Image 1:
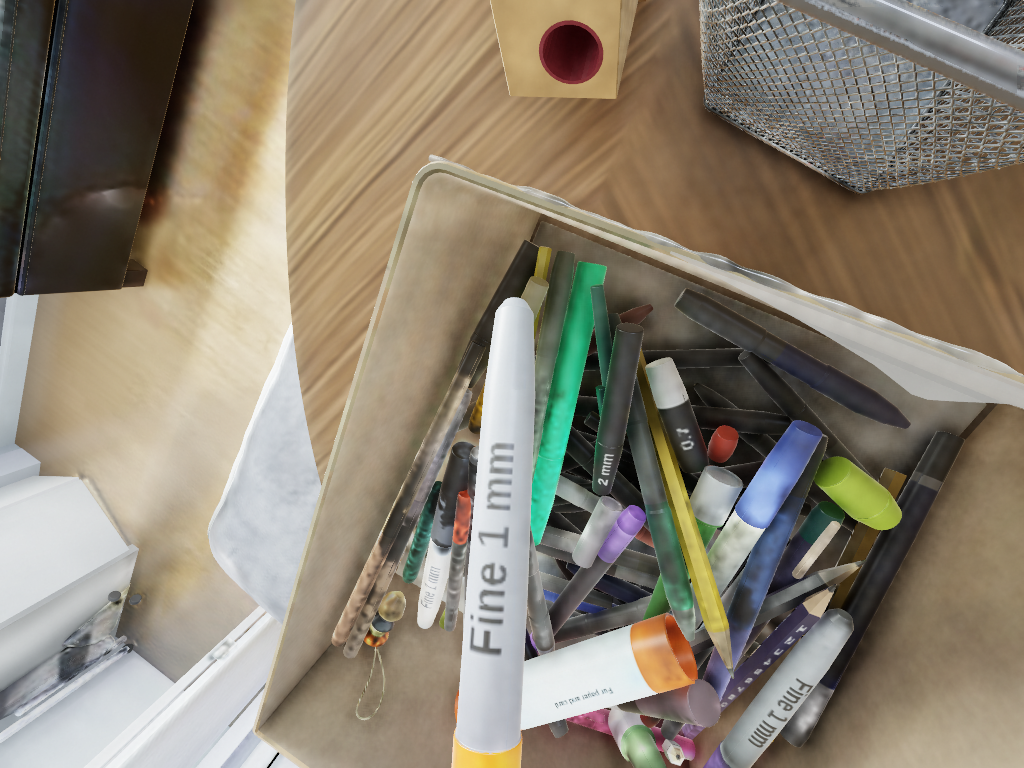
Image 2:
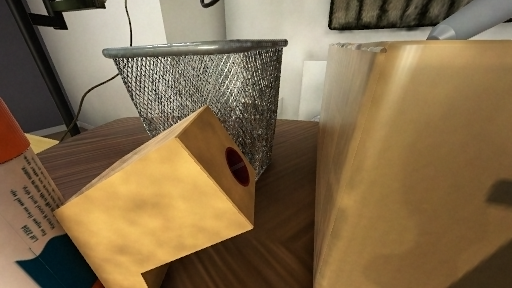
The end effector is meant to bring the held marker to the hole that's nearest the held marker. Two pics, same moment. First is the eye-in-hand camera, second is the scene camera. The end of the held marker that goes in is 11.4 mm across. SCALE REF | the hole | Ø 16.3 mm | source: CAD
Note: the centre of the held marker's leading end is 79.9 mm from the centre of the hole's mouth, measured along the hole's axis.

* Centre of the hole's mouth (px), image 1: (570, 54)
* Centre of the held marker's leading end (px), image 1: (515, 301)
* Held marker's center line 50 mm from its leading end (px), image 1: (501, 530)
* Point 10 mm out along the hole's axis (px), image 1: (563, 82)
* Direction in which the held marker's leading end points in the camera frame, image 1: [0.06, -0.97, 0.23]
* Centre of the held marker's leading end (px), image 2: (432, 42)
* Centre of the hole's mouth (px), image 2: (238, 166)
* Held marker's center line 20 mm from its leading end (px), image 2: (491, 8)
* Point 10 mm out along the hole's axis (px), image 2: (258, 156)
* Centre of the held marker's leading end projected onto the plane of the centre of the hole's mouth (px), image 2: (231, 150)
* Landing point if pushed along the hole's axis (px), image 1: (583, 31)
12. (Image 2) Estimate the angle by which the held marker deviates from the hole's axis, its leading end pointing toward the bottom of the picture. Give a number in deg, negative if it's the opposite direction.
+3
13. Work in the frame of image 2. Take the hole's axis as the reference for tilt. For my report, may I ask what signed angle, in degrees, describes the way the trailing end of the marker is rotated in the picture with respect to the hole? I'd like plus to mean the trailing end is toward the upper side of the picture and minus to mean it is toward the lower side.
+3°
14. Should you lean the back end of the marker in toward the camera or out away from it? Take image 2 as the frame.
toward
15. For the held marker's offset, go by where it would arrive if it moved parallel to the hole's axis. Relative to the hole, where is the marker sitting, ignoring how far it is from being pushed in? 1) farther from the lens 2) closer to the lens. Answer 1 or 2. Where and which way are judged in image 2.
1
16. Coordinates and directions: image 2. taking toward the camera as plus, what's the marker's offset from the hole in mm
-0.9 mm
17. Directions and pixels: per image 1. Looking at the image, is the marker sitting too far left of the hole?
No
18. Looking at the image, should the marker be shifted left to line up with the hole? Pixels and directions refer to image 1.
Yes
